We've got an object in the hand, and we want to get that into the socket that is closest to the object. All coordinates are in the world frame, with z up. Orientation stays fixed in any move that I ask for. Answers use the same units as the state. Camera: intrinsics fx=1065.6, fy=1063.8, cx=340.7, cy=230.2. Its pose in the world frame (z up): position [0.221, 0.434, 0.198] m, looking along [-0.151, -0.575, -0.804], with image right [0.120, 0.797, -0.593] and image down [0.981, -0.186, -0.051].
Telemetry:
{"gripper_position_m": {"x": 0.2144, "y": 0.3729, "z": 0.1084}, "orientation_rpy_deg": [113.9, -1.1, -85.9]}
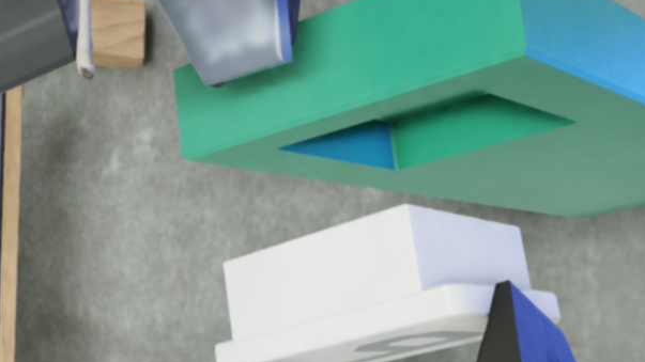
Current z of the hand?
0.1084 m
